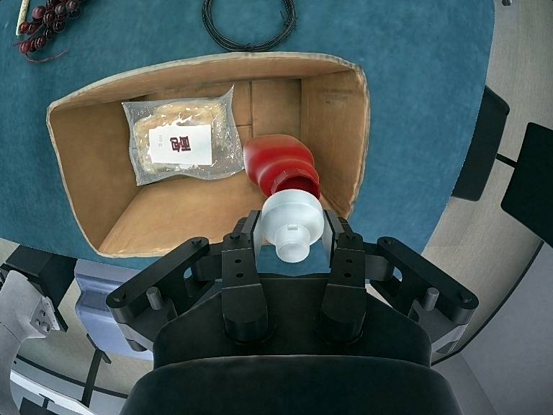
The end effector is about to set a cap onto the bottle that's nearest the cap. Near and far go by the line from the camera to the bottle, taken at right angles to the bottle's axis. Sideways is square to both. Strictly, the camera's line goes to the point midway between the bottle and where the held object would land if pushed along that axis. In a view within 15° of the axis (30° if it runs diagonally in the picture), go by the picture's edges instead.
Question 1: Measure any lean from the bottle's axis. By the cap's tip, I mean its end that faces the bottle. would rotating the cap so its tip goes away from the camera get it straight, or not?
yes
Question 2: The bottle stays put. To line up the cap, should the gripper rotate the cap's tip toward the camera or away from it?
Rotate the tip 5° away from the camera.
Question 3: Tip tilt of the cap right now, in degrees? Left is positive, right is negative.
-15°
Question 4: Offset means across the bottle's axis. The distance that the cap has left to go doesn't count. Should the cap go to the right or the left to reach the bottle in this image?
The right
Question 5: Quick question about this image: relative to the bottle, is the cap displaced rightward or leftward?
It's displaced leftward.
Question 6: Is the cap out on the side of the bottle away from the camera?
Yes
